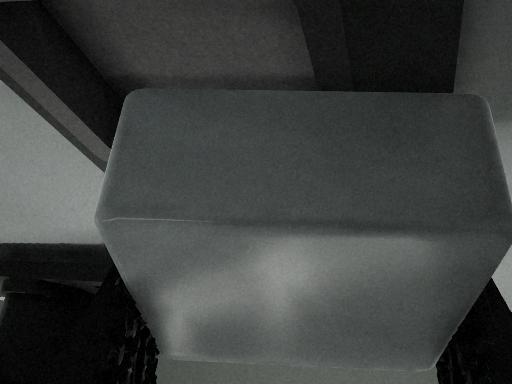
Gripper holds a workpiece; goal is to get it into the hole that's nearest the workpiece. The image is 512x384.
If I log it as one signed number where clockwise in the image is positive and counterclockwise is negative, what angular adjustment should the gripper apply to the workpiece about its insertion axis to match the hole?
-10°

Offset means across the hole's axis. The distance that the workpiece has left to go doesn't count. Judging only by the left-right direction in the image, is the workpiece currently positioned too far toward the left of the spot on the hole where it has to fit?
No

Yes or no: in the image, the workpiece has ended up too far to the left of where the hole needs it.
No

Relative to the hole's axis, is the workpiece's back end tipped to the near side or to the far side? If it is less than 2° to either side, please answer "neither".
Near side

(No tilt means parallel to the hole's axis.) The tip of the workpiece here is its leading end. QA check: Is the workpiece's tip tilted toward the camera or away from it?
The tip is tilted 14° away from the camera.

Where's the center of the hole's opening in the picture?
(178, 95)

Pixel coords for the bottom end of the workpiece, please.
(299, 197)

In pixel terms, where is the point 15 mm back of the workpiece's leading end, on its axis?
(298, 264)

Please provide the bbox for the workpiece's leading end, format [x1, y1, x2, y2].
[118, 86, 497, 272]

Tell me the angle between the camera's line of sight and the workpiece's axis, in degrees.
55

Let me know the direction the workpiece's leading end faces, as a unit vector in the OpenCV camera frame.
[0.06, -0.82, 0.57]

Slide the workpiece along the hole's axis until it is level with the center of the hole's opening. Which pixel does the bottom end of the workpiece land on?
(310, 119)
